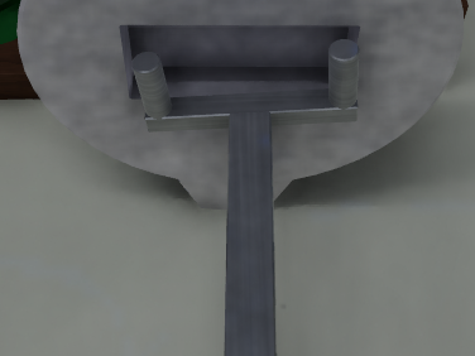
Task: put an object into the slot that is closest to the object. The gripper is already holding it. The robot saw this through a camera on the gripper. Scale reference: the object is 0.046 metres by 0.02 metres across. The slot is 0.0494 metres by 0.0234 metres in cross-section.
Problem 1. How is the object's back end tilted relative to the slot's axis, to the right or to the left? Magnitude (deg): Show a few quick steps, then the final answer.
Leading end at (247, 77)
50 mm back along its center line: (247, 291)
If it were straight, that would be at (251, 290)
The difference has a component of 4.3 px to the left
At about 5.73 px/mm, that's 4.3 / 5.73 = 0.8 mm
Its back end leans asin(0.8 / 50) = 1° that way, so its leading end points to the right
Final answer: left, 1°
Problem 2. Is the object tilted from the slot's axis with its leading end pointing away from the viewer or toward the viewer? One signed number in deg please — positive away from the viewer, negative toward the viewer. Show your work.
Leading end at (247, 77)
50 mm back along its center line: (247, 291)
If it were straight, that would be at (251, 290)
The difference has a component of 1.1 px away from the viewer
At about 2.59 px/mm, that's 1.1 / 2.59 = 0.4 mm
Its back end leans asin(0.4 / 50) = 0° that way
Final answer: 0
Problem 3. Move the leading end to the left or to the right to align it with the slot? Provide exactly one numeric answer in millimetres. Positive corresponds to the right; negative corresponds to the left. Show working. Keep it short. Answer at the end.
Leading end at (247, 77), slot at (238, 64)
Gap along the axis ≈ 3.6 mm
Pushed straight in, it lands at (247, 64)
Its miss has a component of 9.0 px to the right
Scale that way ≈ 4.62 px/mm
Offset = 9.0 / 4.62 = 1.9 mm
Final answer: -1.9
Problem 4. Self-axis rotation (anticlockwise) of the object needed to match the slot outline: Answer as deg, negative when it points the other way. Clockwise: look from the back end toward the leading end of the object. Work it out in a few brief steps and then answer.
Across its leading end, its midline runs from (141, 83) to (356, 70)
Matched to the slot, that would run from (140, 75) to (355, 78)
So it's rolled about 6° anticlockwise
Final answer: -6
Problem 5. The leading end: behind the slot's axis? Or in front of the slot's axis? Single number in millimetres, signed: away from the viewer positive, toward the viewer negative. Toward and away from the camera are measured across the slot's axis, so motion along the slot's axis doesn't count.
0.1
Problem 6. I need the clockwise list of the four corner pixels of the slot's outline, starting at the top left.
(119, 24), (360, 25), (345, 100), (129, 99)
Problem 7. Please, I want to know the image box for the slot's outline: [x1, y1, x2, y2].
[119, 24, 360, 100]
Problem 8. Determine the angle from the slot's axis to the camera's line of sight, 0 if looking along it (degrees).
47°
